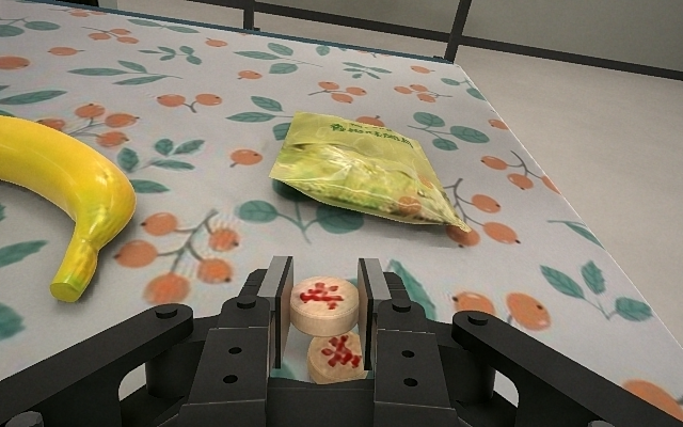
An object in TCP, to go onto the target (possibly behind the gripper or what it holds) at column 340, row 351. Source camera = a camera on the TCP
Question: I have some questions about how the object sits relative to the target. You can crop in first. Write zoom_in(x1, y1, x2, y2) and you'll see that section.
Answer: zoom_in(190, 217, 400, 427)
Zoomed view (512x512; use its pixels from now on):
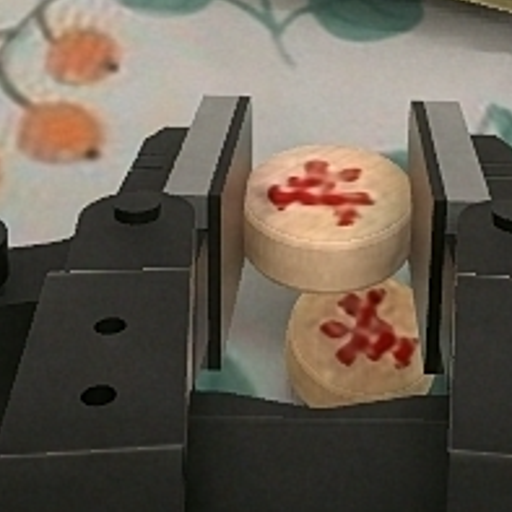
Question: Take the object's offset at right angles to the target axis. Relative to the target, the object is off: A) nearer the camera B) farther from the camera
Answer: A
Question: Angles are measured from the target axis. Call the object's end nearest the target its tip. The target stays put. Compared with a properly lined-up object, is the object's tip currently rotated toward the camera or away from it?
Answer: The tip is rotated 10° toward the camera.
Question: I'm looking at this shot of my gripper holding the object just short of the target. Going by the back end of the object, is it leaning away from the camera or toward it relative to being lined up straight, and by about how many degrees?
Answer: Away from the camera, 10°
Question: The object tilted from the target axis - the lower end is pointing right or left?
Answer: Right
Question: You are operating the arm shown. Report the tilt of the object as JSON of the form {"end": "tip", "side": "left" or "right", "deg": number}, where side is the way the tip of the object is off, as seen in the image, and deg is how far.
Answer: {"end": "tip", "side": "right", "deg": 8}
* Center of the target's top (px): (366, 327)
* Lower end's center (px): (327, 242)
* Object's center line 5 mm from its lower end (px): (328, 213)
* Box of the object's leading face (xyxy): [241, 193, 412, 299]
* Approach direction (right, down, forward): [-0.15, 0.81, 0.57]
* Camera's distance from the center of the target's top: 18.3 cm
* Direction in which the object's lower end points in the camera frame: [-0.03, 0.91, 0.41]
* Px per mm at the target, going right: 6.3
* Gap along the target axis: 23.4 mm
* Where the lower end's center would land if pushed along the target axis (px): (308, 344)
